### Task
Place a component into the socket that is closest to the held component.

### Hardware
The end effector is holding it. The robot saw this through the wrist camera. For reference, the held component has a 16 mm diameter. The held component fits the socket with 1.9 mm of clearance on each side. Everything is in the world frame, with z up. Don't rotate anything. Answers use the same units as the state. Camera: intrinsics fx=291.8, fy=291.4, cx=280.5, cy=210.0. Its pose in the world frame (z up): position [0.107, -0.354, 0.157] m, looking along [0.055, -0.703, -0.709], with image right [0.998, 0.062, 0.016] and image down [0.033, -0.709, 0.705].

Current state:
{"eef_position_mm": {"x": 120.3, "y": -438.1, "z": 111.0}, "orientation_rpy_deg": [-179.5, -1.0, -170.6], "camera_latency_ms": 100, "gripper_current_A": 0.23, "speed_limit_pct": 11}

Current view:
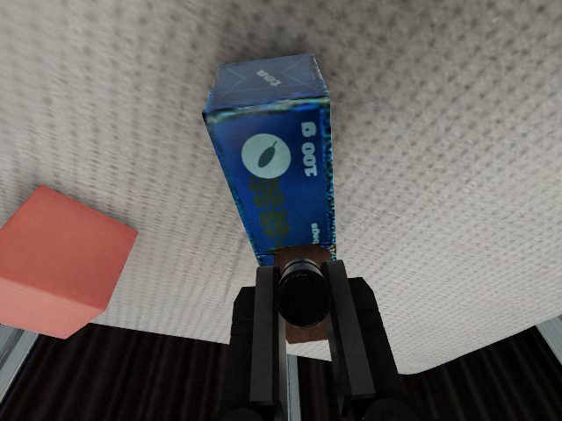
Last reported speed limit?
11%
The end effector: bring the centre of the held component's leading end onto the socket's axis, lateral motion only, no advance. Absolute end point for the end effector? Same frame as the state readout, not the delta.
{"x": 120.9, "y": -443.4, "z": 120.5}
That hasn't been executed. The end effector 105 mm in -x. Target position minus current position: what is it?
{"x": -105.0, "y": 0.0, "z": 0.0}
